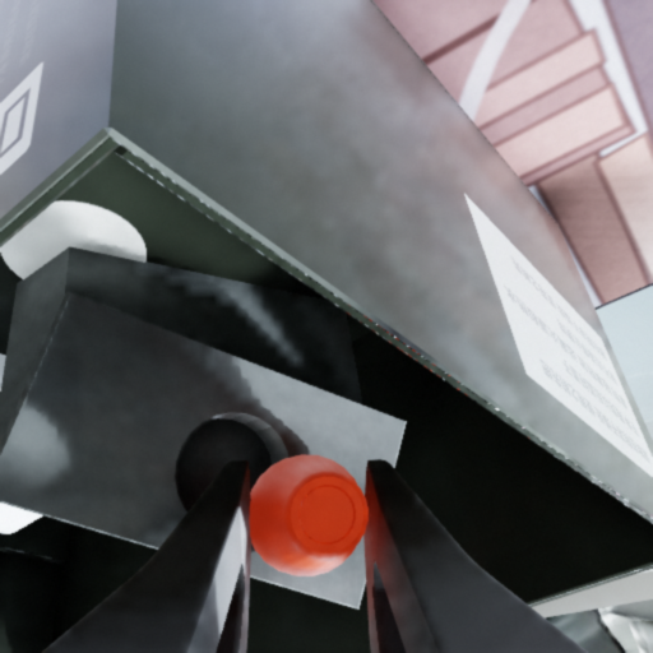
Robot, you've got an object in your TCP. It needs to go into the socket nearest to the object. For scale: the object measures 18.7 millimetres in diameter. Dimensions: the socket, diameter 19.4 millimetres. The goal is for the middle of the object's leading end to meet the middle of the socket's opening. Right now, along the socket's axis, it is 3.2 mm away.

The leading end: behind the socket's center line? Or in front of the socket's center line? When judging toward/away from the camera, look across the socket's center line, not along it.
Behind

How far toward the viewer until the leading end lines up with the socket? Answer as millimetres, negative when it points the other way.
11

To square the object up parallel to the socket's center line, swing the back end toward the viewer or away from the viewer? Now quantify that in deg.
Away, 15°

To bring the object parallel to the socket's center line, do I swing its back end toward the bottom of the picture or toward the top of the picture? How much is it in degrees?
Down, 1°

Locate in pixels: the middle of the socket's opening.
(234, 472)

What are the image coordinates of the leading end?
(303, 514)

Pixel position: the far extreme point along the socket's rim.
(291, 471)

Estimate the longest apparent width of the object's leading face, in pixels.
120 px

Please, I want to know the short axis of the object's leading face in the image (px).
113 px

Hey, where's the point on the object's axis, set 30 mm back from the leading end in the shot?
(321, 514)

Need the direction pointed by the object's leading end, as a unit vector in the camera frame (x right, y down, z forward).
[-0.11, 0.24, 0.96]

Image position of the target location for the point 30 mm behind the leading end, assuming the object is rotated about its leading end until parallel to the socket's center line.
(382, 518)

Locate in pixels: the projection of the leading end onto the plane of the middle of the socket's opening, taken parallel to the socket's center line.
(296, 513)

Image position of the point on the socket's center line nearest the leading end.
(239, 471)

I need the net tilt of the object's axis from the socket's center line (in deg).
15°
